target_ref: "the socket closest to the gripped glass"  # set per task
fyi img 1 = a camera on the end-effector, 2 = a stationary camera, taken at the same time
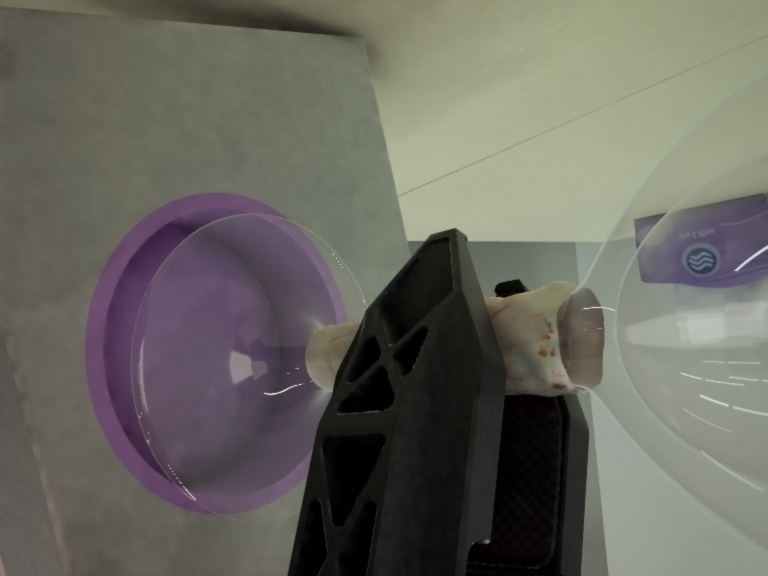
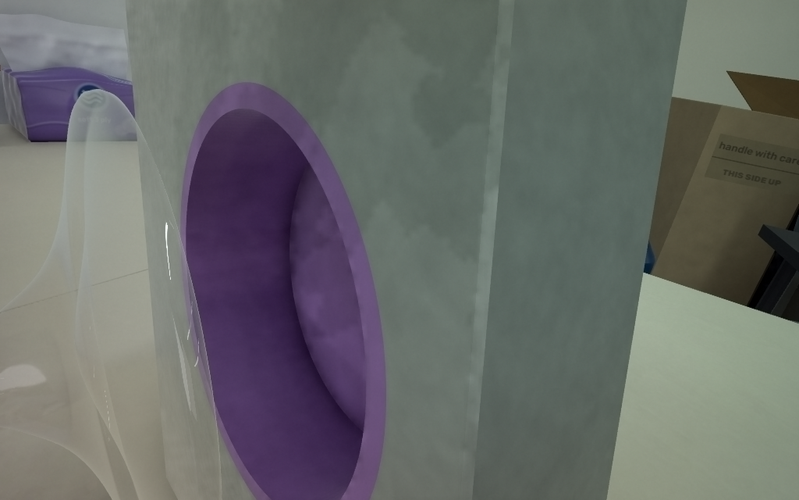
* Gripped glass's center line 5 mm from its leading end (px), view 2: (91, 351)
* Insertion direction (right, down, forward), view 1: [-0.74, 0.11, 0.66]

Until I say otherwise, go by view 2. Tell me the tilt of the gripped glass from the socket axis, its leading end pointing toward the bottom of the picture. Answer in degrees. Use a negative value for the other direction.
-1

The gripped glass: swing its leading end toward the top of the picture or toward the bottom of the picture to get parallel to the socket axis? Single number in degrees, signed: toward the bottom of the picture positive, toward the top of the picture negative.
+1
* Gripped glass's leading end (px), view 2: (132, 342)
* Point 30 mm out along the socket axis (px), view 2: (49, 355)
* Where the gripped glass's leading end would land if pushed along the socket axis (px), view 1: (215, 367)
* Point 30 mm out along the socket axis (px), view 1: (319, 341)

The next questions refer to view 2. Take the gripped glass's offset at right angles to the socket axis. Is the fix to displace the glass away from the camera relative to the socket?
Yes

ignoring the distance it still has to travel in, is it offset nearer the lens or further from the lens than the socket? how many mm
nearer the lens, 8.4 mm
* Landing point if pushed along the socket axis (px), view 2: (268, 312)
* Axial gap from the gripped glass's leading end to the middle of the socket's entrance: 20.7 mm

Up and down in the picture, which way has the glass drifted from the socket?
Down

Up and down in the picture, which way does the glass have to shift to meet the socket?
Up
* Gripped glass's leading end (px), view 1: (269, 363)
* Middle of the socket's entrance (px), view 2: (249, 312)
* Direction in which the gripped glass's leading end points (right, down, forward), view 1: [-0.74, 0.12, 0.67]
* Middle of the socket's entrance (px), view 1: (238, 349)
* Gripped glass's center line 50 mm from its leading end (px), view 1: (443, 350)
